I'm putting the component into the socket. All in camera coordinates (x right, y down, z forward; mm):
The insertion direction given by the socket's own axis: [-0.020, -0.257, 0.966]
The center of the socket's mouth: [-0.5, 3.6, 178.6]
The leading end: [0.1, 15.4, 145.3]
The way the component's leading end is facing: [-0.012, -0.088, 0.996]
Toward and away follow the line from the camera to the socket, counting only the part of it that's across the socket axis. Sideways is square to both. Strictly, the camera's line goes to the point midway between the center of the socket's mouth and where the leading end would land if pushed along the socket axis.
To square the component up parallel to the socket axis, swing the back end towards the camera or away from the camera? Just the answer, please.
away
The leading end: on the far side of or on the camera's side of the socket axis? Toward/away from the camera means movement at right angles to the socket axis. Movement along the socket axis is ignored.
far side
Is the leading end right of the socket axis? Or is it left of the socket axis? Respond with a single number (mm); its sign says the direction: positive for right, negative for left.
-0.3
